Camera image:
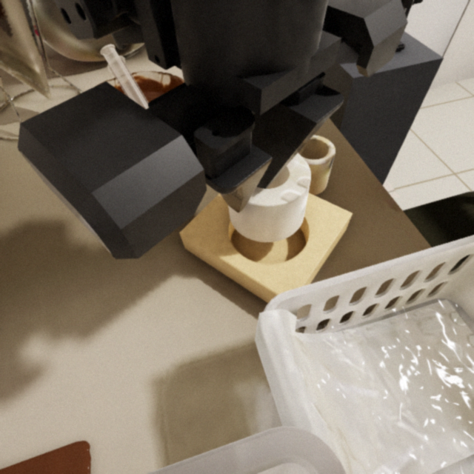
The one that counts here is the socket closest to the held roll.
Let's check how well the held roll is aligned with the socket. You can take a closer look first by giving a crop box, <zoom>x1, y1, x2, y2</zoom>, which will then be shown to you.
<zoom>180, 160, 340, 320</zoom>
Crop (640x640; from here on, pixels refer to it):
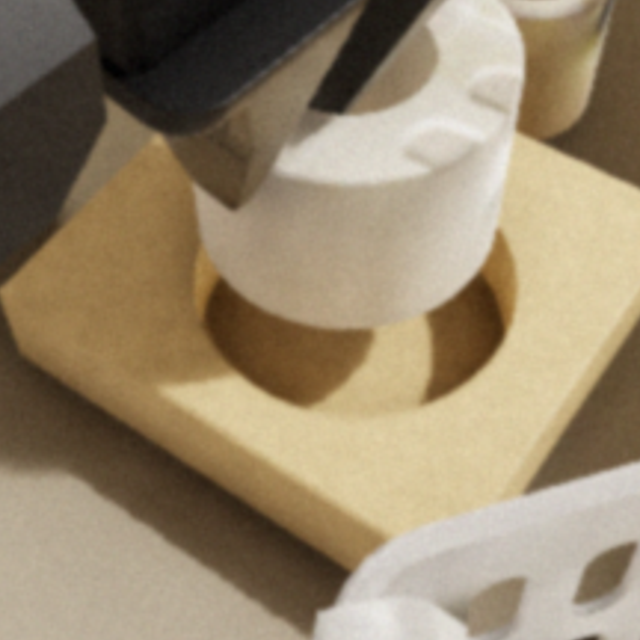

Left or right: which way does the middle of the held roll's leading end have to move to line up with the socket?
right

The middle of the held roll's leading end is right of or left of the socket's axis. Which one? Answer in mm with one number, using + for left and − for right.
2.2

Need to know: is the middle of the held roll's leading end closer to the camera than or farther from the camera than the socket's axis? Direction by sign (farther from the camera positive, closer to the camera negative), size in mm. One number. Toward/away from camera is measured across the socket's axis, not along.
12.1

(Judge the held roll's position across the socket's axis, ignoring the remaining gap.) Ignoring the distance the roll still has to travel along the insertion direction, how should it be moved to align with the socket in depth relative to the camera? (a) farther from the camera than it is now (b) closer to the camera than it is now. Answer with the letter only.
b

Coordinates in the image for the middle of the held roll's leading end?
(346, 206)

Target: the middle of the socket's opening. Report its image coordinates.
(354, 276)

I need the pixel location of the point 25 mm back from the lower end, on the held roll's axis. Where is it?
(347, 119)

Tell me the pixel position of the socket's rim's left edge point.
(194, 270)

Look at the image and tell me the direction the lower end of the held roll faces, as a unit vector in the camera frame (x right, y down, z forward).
[0.07, 0.57, 0.82]

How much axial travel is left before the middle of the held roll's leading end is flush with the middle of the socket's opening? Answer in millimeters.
7.1 mm

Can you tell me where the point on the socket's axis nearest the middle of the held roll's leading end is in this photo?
(355, 254)

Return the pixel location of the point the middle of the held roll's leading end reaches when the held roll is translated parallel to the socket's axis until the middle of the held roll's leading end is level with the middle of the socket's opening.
(345, 228)
